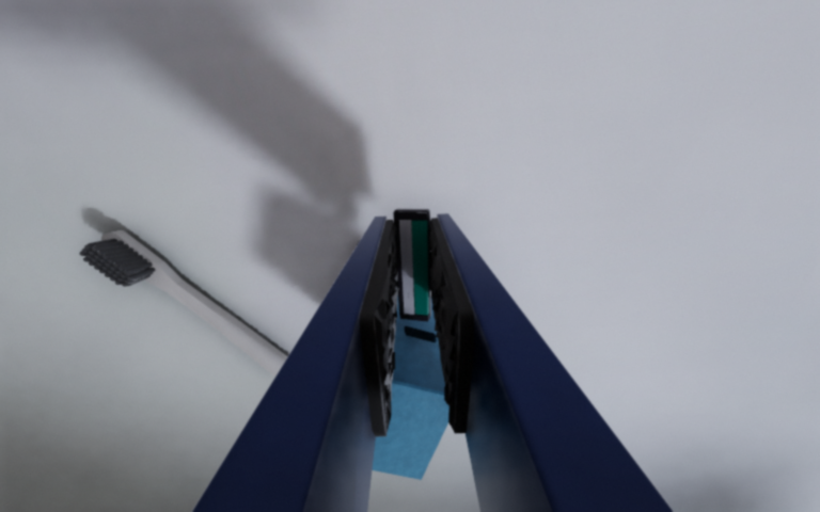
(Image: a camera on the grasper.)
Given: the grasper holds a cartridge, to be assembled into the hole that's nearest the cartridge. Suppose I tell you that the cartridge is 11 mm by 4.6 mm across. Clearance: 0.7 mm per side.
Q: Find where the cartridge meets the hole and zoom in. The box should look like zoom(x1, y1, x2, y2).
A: zoom(340, 210, 500, 370)
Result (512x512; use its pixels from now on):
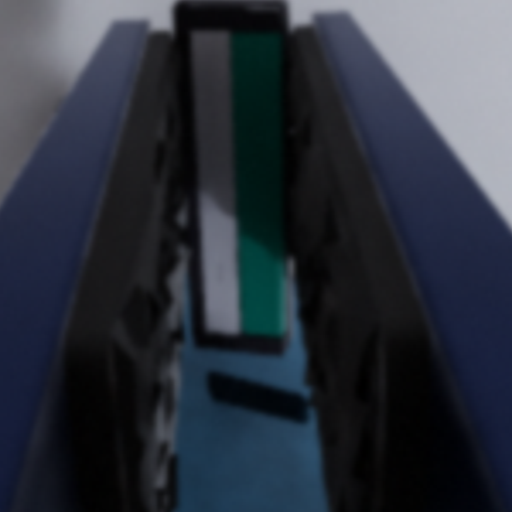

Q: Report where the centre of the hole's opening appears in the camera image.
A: (258, 397)

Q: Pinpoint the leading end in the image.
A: (241, 342)

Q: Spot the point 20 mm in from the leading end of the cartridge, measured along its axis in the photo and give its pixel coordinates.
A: (235, 177)

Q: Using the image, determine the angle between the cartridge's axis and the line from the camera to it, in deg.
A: 55 degrees

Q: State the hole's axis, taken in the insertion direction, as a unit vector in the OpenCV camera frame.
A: [-0.31, 0.91, 0.28]

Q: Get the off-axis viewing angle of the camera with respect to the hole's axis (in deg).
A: 59 degrees

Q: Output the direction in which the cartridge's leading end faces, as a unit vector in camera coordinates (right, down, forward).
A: [0.04, 0.93, 0.37]

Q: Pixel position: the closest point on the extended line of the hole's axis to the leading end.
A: (276, 349)

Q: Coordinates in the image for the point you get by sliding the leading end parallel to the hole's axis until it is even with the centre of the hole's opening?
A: (223, 391)

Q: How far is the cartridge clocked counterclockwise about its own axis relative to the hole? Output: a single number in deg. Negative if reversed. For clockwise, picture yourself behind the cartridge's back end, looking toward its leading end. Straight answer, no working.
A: -15

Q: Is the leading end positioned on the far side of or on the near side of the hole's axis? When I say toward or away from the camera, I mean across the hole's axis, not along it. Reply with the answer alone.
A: Near side

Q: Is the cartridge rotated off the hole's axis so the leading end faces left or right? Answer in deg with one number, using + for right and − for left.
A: 19

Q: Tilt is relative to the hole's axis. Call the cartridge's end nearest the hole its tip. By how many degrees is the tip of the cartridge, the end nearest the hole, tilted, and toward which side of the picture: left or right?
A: 19° to the right

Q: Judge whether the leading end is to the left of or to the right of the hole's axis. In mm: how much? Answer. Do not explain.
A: Left, 3.9 mm

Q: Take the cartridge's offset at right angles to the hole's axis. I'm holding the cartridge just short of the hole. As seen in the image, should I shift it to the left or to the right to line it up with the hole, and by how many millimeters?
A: To the right, 3.9 mm

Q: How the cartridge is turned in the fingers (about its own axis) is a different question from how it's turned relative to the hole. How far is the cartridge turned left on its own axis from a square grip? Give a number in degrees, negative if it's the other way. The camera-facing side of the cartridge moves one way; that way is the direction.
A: 14

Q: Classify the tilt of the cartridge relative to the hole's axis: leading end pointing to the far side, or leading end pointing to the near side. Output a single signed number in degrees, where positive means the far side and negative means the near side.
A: 9

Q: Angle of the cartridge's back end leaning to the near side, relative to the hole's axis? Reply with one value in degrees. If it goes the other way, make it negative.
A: 9
